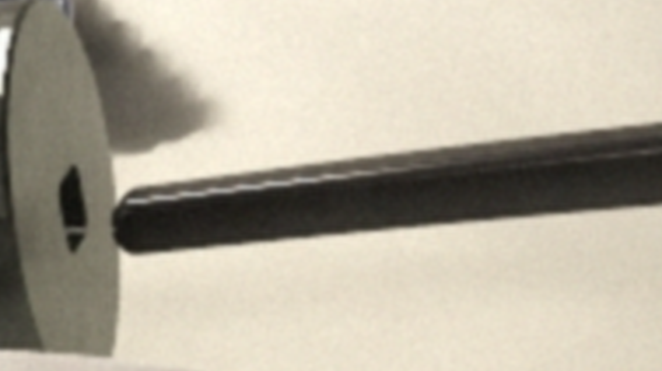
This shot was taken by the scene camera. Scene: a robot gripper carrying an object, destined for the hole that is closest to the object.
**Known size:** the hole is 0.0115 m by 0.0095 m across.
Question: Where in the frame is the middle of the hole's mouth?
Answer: [73, 209]

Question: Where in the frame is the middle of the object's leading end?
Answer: [115, 223]

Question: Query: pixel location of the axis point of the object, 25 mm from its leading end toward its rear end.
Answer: [309, 203]

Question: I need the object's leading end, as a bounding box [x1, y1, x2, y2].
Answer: [106, 194, 123, 252]

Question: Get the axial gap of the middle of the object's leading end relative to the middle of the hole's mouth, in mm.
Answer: 6.4

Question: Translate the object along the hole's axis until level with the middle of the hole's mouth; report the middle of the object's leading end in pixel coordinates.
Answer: [68, 227]

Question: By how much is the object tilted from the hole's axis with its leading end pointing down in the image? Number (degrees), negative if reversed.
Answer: 0

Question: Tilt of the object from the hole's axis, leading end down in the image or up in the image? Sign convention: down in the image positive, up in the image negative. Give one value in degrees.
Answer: 0

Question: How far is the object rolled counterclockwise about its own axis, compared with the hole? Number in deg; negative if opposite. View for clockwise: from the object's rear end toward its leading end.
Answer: -6

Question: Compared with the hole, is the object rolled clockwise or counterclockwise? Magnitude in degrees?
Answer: 6° clockwise

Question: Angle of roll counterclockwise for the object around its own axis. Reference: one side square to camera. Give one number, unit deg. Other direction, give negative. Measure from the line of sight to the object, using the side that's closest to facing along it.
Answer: 14

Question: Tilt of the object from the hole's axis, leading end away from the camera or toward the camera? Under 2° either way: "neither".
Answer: neither

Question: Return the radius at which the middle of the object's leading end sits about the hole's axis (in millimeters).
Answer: 4.1
